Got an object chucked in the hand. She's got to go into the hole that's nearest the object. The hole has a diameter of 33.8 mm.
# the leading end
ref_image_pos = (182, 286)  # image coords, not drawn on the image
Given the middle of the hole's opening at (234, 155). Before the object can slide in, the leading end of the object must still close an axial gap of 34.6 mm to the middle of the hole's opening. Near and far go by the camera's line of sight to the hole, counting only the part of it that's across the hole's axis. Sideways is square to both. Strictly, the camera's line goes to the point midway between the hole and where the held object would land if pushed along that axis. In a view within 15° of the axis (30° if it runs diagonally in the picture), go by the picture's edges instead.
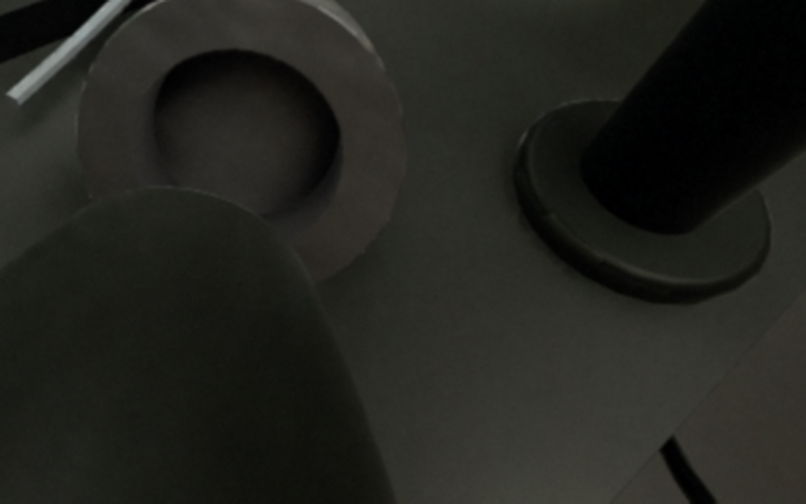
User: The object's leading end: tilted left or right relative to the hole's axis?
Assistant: left
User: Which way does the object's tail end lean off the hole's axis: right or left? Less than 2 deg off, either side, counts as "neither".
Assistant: right
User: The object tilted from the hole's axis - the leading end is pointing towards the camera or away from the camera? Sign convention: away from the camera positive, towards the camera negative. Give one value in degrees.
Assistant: -8
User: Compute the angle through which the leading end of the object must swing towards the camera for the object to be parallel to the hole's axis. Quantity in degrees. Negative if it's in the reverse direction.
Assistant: -8
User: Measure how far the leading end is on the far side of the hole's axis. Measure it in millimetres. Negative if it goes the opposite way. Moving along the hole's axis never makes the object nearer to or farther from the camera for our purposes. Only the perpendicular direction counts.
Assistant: -0.1
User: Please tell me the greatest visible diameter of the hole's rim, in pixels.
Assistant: 215 px
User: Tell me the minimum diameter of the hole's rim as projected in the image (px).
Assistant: 198 px
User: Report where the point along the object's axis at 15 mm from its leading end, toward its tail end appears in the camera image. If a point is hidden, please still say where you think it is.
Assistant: (139, 440)
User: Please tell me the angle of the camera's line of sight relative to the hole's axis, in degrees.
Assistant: 23 deg
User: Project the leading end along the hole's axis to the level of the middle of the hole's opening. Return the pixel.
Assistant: (234, 155)
